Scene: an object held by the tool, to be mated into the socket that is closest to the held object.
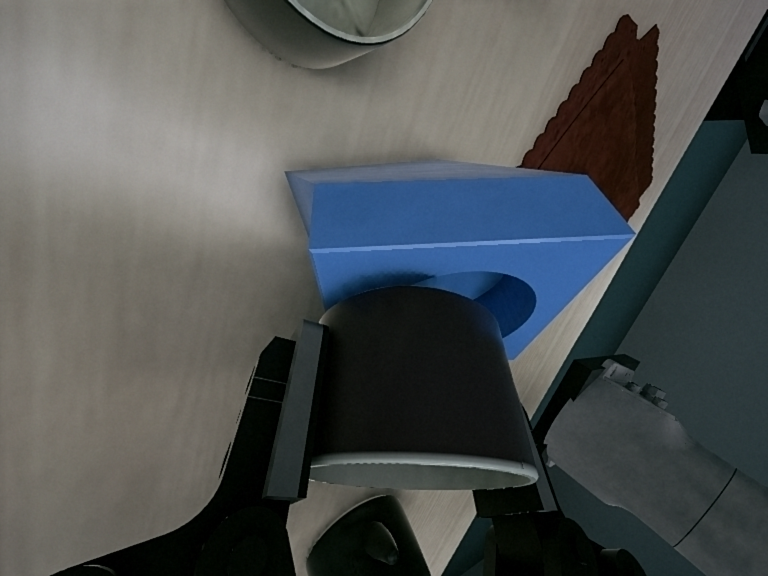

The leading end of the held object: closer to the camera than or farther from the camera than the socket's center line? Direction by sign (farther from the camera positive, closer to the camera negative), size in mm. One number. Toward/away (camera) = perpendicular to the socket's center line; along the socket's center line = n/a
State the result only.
-12

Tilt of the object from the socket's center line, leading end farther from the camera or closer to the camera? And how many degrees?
3° farther

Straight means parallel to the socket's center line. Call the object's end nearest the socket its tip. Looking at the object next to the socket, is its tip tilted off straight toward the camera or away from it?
Its tip is tilted off away from the camera.

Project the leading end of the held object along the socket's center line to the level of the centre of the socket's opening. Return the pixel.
(403, 315)

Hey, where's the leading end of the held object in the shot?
(406, 334)

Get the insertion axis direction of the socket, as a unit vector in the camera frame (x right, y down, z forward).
[-0.09, -0.81, 0.58]

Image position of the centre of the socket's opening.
(449, 324)

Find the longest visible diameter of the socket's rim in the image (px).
172

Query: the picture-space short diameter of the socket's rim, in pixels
80

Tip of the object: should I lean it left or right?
Left.

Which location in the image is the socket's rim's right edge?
(535, 308)

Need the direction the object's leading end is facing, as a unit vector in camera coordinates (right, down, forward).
[0.03, -0.79, 0.61]

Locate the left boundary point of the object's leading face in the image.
(327, 340)

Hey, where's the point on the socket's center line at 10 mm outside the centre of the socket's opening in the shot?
(455, 349)
